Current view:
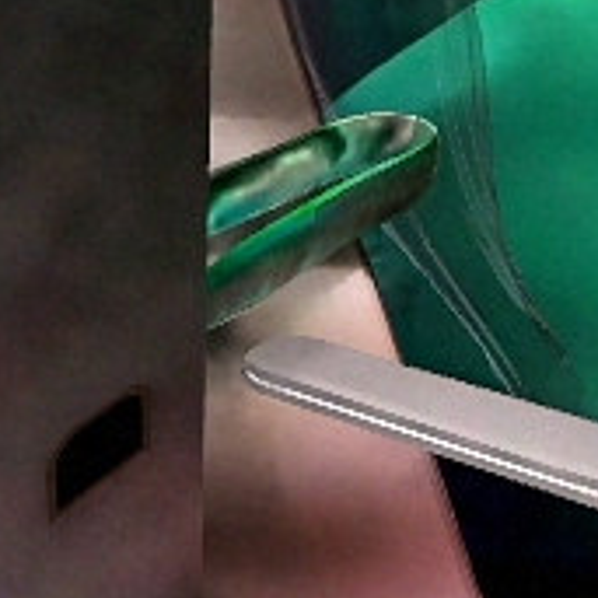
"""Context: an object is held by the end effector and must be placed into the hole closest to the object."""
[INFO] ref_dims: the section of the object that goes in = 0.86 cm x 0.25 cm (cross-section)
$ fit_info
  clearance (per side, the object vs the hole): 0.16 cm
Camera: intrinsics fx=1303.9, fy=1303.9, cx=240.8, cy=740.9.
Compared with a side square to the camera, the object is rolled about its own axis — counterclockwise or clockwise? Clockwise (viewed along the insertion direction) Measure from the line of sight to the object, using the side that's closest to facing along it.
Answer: counterclockwise

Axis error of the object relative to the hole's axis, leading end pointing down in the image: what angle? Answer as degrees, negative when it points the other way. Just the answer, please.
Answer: 1.1

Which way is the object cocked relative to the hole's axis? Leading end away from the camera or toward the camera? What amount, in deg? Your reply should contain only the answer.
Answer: away, 1.1 degrees

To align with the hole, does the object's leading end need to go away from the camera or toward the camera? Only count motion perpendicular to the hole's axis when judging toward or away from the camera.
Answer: away

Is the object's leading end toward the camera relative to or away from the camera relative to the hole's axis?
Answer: toward

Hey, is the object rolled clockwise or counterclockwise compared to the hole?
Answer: clockwise

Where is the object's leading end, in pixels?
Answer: [263, 355]

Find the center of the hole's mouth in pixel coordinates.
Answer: [100, 447]

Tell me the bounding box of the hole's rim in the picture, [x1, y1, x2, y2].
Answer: [55, 394, 142, 508]

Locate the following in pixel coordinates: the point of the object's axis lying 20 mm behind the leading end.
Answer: [521, 430]

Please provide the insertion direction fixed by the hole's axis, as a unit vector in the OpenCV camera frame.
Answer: [-0.86, -0.38, 0.35]

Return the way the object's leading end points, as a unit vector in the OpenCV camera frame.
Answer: [-0.85, -0.36, 0.38]

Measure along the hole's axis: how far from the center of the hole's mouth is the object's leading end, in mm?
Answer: 12.8 mm

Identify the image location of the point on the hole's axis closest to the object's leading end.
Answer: [237, 497]

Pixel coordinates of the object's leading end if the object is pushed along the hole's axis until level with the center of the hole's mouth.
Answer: [118, 309]
